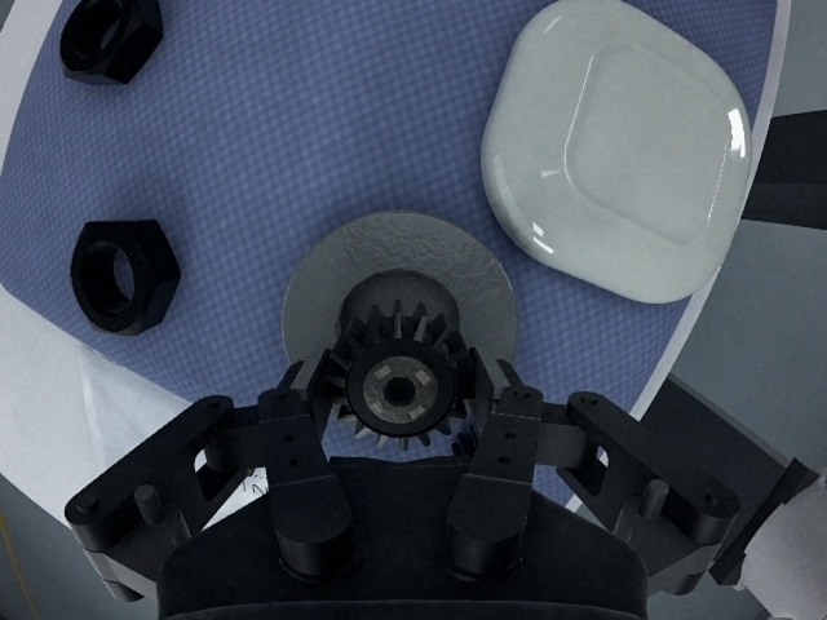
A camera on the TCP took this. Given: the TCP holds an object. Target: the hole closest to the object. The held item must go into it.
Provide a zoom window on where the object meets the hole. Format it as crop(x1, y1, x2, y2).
crop(250, 200, 540, 490)
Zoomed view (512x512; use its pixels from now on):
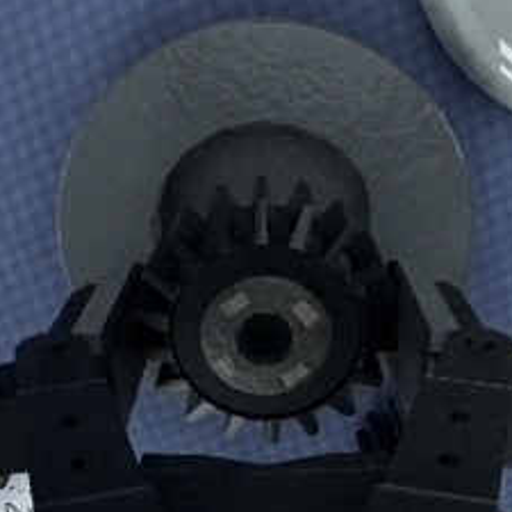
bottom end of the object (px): [266, 293]
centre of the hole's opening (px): [264, 235]
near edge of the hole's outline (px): [267, 121]
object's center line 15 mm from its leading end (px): [266, 322]
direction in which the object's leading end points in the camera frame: [-0.03, -0.25, 0.97]
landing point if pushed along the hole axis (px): [266, 265]
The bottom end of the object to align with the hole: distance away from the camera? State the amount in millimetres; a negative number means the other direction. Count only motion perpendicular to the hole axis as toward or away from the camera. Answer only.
-7.3
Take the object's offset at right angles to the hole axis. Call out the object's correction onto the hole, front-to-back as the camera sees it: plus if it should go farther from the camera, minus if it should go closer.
-7.3 mm
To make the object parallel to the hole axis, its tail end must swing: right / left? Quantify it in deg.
0°
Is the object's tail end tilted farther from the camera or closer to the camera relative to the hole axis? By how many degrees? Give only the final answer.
1° farther
